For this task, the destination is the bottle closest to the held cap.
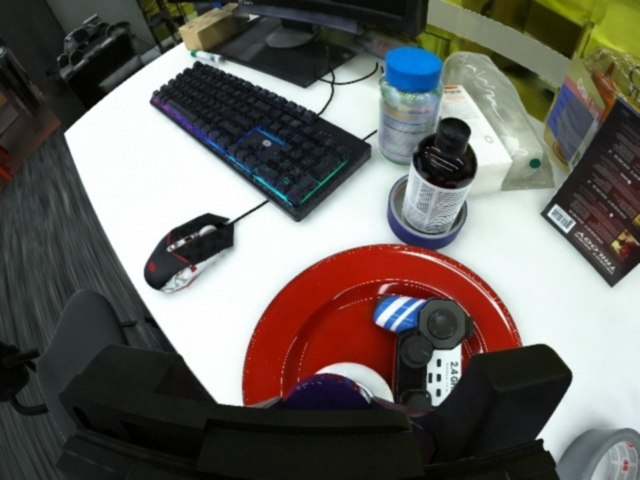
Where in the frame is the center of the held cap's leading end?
(326, 414)
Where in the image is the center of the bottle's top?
(344, 411)
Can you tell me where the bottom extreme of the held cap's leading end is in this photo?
(326, 451)
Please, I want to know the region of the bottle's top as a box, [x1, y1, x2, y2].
[310, 378, 379, 444]
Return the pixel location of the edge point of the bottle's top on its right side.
(379, 410)
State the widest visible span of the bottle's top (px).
69 px
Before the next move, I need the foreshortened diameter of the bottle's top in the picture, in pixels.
65 px
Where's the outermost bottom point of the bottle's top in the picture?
(344, 444)
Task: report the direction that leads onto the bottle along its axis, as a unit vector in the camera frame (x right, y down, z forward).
[0.11, 0.46, 0.88]
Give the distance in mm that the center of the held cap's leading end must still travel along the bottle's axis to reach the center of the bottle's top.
Hard to tell when looking along the axis: roughly 9 to 29 mm. A look from the side would settle it.
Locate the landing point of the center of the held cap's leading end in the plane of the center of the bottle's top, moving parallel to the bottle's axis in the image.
(328, 412)
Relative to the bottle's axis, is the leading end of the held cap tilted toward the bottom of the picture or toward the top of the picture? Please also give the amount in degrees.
Can't tell exactly from this view: probably between 48.0° up and 12.0° up. A closer look or another angle would help.
